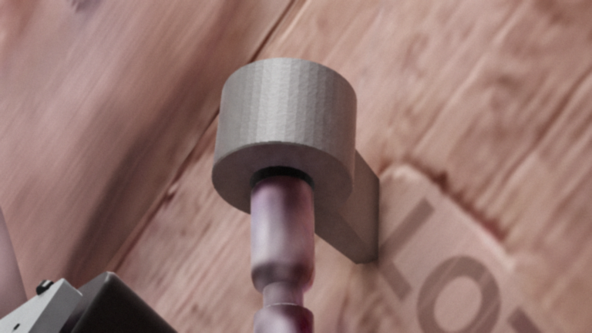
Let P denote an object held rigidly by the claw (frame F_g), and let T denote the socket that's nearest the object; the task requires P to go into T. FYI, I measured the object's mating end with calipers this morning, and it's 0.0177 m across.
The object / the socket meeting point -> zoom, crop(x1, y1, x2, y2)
crop(140, 83, 390, 333)
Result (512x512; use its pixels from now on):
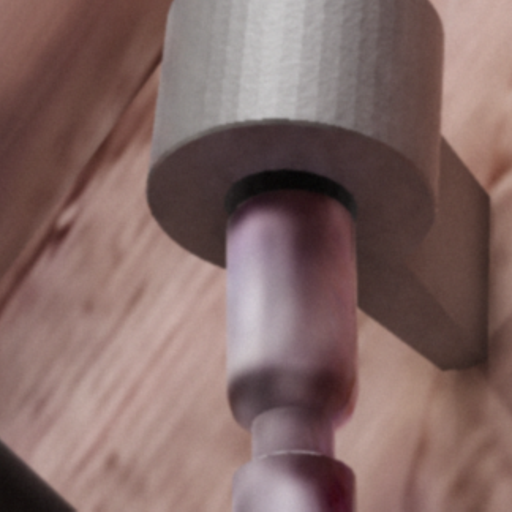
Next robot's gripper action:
Tilt the object's rear end 5 degrees left, pivoting on its leading end. Move the object 2 mm away from the camera. Then guide it straight in.
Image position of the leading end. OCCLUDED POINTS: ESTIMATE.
(290, 221)
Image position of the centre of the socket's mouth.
(290, 207)
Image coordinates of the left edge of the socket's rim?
(223, 201)
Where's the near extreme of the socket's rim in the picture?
(294, 169)
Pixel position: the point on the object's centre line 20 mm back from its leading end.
(291, 347)
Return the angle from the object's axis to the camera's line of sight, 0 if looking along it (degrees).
58 degrees
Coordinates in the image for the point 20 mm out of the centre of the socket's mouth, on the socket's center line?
(280, 329)
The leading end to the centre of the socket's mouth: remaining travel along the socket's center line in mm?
4 mm
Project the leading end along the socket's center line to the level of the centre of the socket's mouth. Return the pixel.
(292, 200)
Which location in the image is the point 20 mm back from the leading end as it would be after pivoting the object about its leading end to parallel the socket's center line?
(279, 345)
